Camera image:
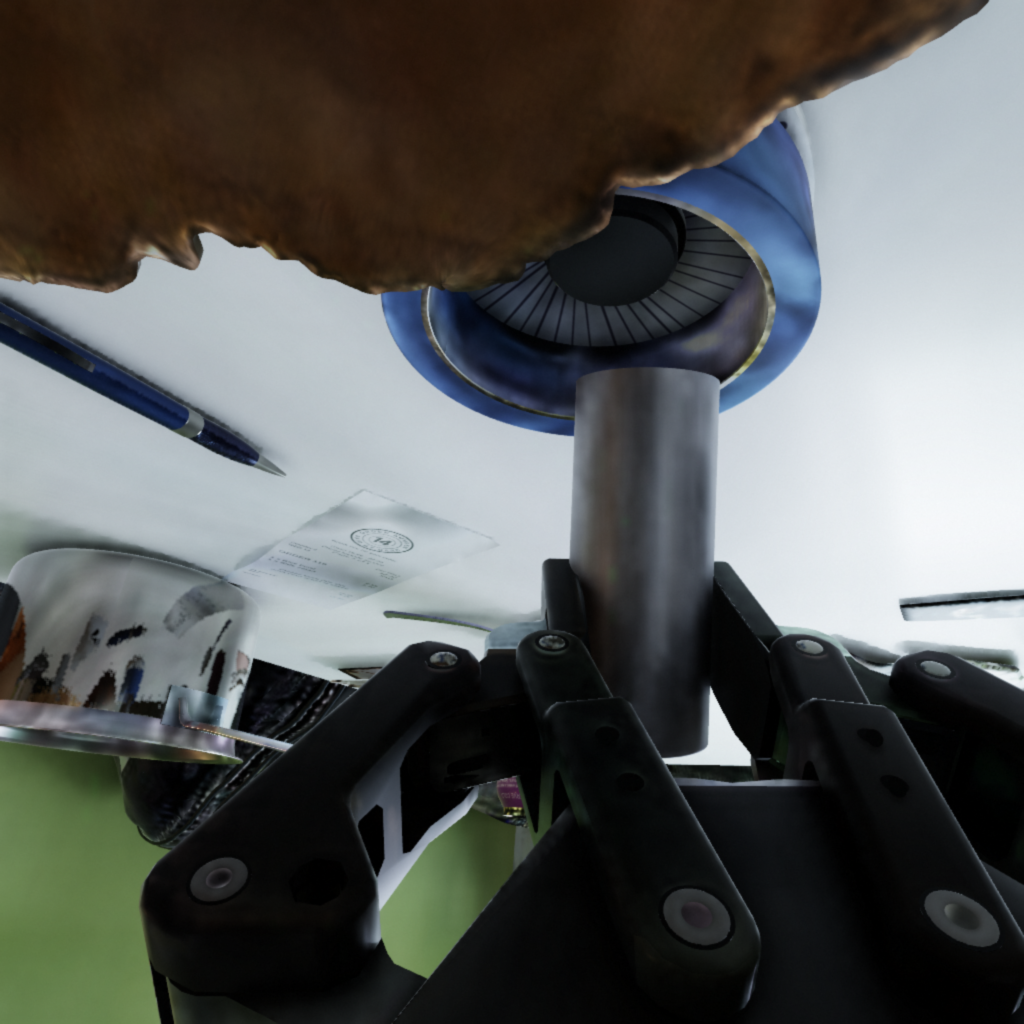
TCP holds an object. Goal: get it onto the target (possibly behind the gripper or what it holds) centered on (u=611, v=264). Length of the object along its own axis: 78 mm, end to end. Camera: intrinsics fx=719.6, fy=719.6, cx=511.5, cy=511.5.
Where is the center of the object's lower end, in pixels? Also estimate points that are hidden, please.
[646, 383]

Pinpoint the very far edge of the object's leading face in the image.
[645, 397]

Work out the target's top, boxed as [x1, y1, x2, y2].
[546, 213, 678, 308]

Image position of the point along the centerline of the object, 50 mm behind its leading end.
[638, 608]

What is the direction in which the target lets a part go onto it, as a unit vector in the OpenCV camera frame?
[0.08, -0.91, 0.41]

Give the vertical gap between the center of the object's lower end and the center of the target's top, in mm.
25.0 mm

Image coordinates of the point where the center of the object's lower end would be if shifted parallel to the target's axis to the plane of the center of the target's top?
[647, 296]

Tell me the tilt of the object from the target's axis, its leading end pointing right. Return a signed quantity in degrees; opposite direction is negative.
1

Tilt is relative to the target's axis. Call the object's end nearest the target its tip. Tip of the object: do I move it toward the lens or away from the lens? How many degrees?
Away from the lens, 23°

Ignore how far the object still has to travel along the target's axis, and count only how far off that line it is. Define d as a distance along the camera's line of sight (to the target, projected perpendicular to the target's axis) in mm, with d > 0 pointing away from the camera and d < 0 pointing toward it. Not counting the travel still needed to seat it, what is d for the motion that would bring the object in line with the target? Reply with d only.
-10.7

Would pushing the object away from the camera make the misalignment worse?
Yes
